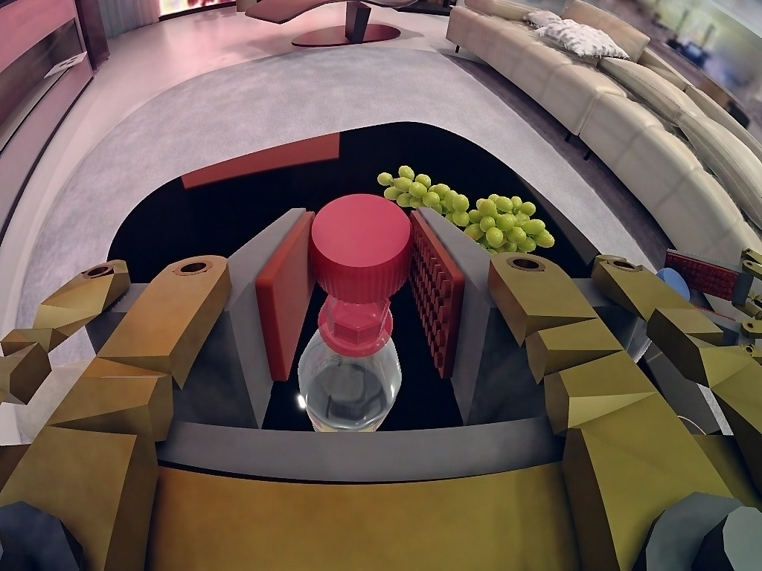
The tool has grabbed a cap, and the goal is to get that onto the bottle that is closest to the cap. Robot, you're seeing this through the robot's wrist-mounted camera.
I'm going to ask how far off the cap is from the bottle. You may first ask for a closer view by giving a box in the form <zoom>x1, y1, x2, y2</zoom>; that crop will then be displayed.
<zoom>280, 210, 480, 410</zoom>
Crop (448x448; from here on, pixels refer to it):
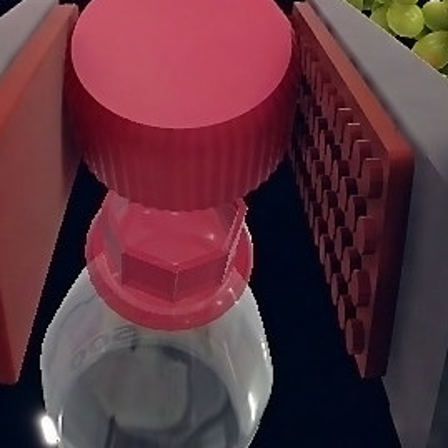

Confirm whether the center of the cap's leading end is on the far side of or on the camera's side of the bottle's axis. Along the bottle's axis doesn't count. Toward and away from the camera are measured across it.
camera's side

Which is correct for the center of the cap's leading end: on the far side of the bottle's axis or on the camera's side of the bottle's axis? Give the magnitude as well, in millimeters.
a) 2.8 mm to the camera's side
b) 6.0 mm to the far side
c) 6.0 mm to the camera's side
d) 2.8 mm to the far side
a

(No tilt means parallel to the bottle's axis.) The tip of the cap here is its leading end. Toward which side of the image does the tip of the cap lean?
Right
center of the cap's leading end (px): (183, 116)
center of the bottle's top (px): (174, 206)
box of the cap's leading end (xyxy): [74, 35, 292, 212]
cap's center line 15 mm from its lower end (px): (181, 44)
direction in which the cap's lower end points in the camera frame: [-0.03, 0.54, 0.84]
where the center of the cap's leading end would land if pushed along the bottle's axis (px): (171, 220)
